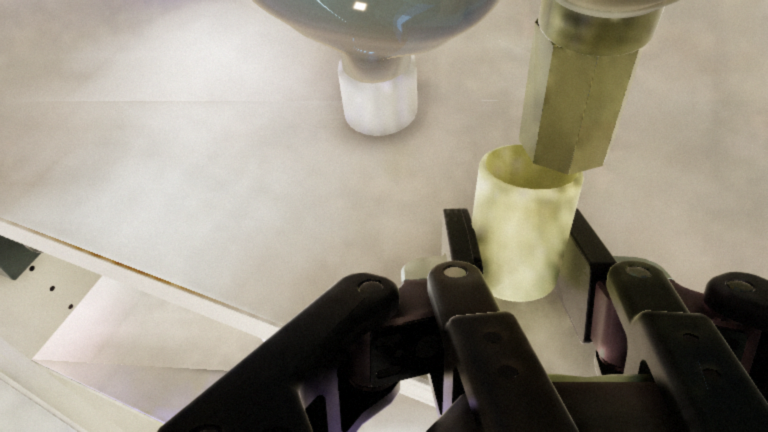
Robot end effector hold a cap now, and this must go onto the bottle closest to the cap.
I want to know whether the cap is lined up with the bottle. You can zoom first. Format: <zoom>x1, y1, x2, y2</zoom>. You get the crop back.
<zoom>390, 60, 650, 320</zoom>
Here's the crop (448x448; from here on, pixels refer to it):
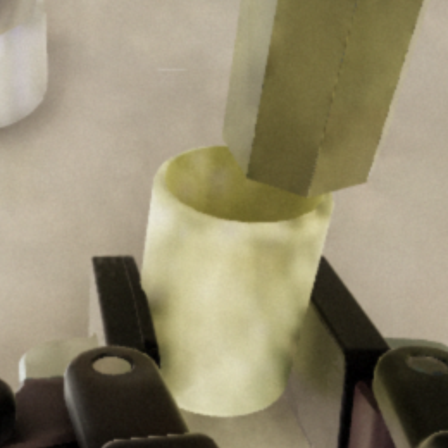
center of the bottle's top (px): (302, 140)
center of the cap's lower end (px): (243, 181)
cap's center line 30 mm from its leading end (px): (217, 347)
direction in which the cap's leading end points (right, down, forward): [-0.01, -0.82, -0.57]
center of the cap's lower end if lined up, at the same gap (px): (292, 187)
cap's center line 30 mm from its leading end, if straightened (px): (221, 308)
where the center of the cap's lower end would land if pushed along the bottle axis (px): (251, 135)
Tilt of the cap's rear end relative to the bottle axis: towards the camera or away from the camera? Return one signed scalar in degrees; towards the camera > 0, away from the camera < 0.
17
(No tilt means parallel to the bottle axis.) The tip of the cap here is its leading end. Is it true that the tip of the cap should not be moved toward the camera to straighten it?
No
